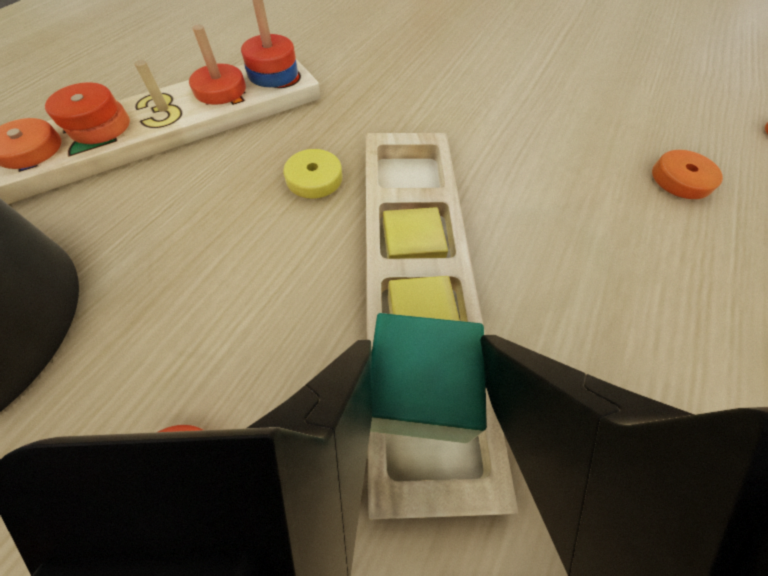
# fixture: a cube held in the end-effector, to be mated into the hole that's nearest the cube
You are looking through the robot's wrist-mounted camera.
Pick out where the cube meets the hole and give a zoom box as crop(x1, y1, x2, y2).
crop(280, 250, 540, 510)
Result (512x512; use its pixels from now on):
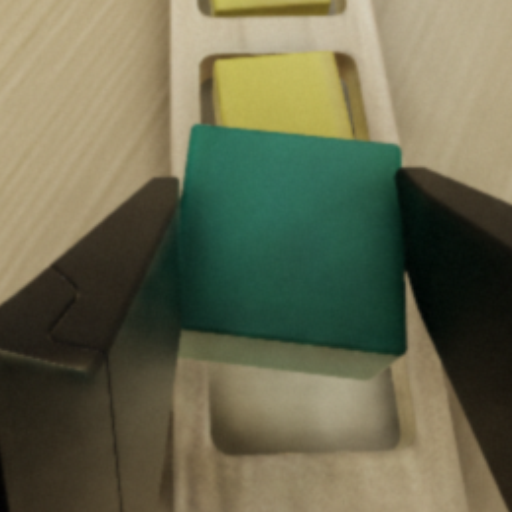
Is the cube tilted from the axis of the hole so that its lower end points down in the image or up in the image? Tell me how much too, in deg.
0.3 degrees down
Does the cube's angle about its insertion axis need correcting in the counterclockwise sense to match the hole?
Yes.
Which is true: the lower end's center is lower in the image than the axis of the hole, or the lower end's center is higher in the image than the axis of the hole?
higher
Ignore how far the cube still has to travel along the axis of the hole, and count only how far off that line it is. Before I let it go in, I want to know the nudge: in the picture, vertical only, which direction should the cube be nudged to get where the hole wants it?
Down
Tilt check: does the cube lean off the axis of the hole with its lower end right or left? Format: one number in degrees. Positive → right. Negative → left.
+1.1
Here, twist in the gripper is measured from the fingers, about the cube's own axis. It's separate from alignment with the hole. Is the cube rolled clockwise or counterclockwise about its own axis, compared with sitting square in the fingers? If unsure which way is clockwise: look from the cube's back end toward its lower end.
clockwise
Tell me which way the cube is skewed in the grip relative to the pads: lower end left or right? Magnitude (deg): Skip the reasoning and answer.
0.5 degrees left
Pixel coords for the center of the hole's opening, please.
(305, 343)
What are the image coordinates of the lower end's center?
(276, 274)
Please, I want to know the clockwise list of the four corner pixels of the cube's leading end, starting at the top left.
(193, 180), (371, 199), (372, 382), (170, 357)
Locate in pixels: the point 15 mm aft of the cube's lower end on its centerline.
(284, 248)
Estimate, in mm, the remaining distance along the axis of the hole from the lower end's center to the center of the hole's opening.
Hard to tell from nearly end-on: roughly 11 to 28 mm. A side view would help.
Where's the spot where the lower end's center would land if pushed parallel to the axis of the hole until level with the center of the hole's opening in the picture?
(264, 307)
